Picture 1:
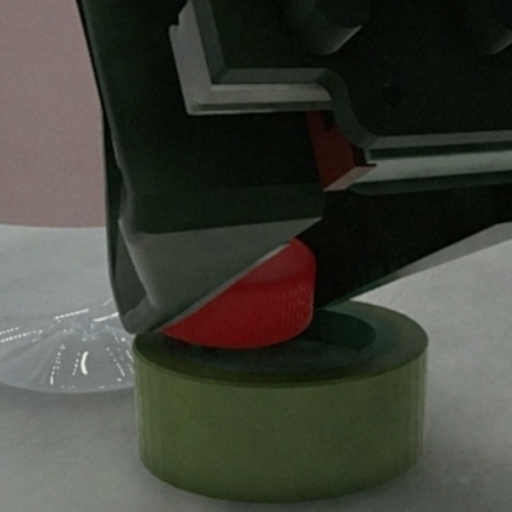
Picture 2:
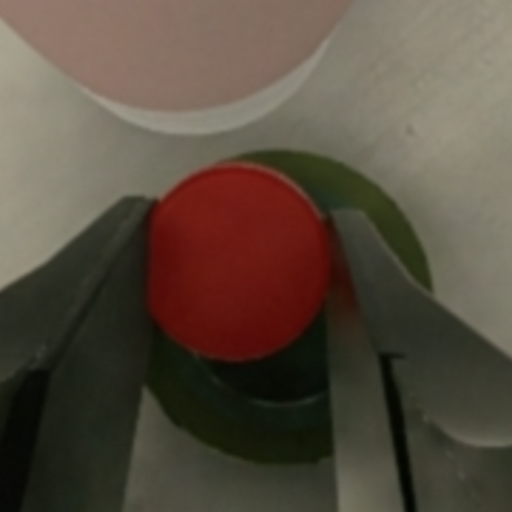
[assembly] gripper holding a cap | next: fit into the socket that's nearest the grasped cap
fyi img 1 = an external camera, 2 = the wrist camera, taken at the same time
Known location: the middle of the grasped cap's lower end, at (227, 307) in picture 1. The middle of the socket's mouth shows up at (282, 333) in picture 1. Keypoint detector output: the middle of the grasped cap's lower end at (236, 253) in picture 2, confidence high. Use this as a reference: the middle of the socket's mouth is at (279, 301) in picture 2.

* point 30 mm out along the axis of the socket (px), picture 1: (280, 170)
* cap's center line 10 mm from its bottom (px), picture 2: (233, 262)
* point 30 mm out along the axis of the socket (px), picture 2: (278, 297)
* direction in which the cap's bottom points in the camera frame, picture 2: [0.03, 0.05, 1.00]
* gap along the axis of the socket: 4 mm
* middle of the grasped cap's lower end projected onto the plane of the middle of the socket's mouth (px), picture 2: (237, 255)
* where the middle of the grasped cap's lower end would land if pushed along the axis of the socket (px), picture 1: (227, 329)
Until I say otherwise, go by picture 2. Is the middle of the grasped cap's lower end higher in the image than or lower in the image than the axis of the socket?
higher
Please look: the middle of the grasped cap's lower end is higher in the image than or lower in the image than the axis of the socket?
higher
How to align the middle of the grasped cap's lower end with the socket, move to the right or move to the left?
right
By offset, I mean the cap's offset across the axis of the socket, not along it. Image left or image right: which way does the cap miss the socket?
Image left
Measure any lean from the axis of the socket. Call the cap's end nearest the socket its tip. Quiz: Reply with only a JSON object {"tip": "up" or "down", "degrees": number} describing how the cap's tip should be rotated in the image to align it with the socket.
{"tip": "down", "degrees": 12}
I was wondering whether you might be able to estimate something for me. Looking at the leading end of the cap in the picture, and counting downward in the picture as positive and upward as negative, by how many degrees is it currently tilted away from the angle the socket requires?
-12°
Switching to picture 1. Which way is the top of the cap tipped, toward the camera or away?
toward
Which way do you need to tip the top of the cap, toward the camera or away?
away
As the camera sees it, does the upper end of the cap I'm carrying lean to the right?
Yes
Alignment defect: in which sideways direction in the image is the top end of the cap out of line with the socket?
Right
